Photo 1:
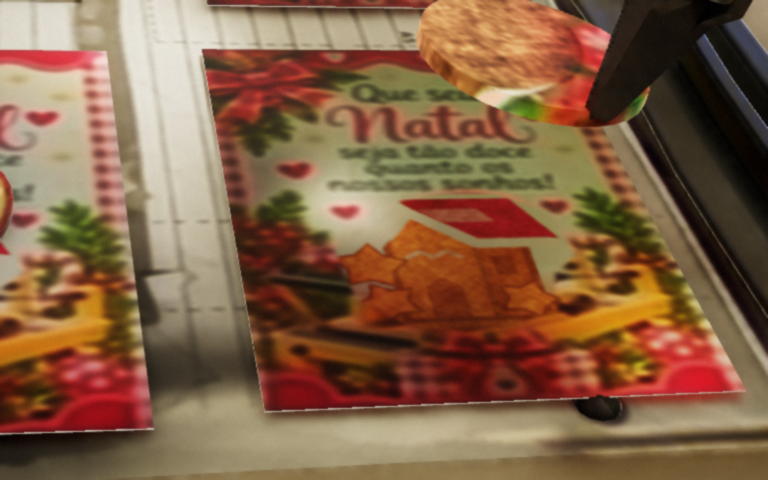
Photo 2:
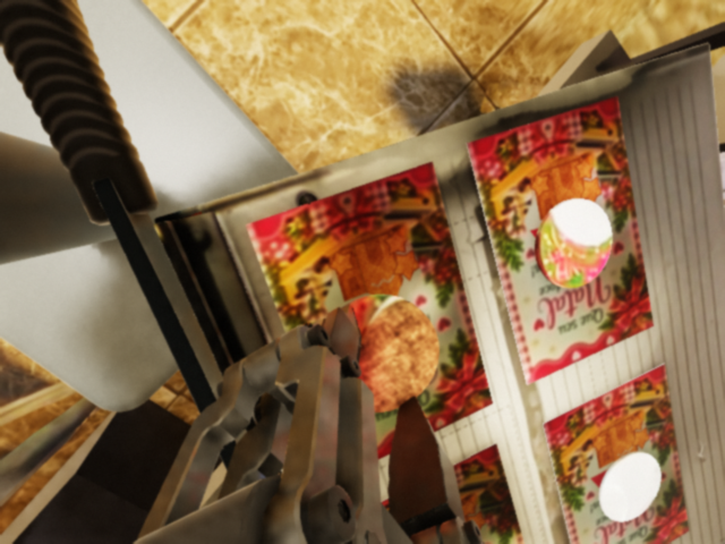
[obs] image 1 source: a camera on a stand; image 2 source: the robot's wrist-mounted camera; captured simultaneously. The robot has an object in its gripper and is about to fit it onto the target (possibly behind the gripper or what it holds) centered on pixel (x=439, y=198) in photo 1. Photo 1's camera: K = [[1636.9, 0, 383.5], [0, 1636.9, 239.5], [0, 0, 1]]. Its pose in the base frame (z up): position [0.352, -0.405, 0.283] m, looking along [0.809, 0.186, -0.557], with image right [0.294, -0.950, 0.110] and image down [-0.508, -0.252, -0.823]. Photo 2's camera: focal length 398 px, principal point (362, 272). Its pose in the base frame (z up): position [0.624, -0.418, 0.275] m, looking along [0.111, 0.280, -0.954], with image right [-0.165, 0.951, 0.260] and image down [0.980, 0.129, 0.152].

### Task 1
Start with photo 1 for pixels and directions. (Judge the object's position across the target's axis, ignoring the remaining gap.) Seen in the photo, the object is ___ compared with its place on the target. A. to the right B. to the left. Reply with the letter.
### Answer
A

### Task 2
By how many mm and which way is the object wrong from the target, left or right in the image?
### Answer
15.5 mm right
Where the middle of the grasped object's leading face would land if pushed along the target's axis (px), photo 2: (356, 327)
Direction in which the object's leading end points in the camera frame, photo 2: [-0.13, -0.20, 0.97]
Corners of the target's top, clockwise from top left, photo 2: (243, 220), (433, 161), (494, 406), (339, 479)
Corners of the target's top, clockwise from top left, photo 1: (199, 44), (561, 50), (750, 396), (263, 410)
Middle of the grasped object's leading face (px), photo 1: (530, 65)
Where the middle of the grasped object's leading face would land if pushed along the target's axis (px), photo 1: (504, 208)
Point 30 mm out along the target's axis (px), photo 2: (404, 343)
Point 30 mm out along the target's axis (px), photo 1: (456, 86)
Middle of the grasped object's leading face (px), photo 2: (378, 352)
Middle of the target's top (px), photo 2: (384, 325)

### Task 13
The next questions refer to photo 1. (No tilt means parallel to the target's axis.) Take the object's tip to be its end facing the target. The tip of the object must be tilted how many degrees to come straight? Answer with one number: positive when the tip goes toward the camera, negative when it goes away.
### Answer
-2.6°

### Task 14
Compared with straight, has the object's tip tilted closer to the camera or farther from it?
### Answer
Closer to the camera.

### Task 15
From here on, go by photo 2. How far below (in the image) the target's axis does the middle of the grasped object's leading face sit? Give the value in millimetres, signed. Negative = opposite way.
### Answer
0.1

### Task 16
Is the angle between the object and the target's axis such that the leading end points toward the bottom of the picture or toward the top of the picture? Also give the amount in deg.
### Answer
2.6° up
